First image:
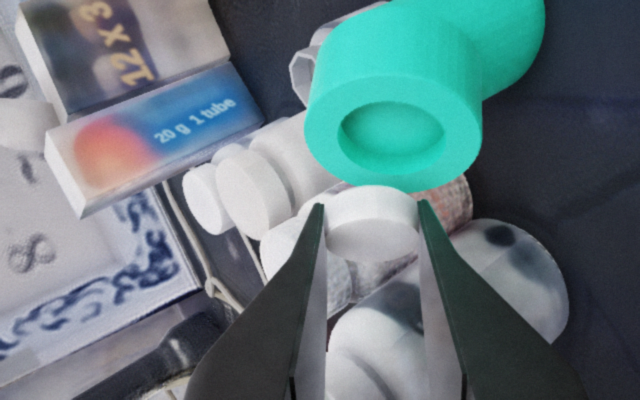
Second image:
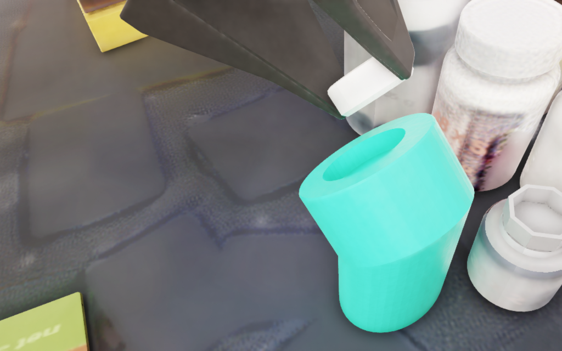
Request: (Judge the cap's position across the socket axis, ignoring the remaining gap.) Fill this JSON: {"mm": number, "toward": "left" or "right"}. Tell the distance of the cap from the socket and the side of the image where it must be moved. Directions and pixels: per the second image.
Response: {"mm": 14, "toward": "left"}
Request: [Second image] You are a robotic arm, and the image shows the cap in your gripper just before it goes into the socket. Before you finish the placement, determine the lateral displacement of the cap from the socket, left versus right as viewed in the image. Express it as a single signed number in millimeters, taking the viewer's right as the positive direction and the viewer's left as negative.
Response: +14 mm
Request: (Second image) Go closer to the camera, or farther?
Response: Closer.
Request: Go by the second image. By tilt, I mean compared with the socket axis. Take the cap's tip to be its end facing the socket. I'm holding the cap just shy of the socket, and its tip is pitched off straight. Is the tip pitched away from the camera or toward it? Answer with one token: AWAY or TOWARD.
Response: TOWARD
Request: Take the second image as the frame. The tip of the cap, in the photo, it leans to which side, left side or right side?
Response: right
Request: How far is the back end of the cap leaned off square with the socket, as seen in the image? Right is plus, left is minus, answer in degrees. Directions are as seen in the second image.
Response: -2°
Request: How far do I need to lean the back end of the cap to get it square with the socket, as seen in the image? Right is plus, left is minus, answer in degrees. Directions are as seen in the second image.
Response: 2°
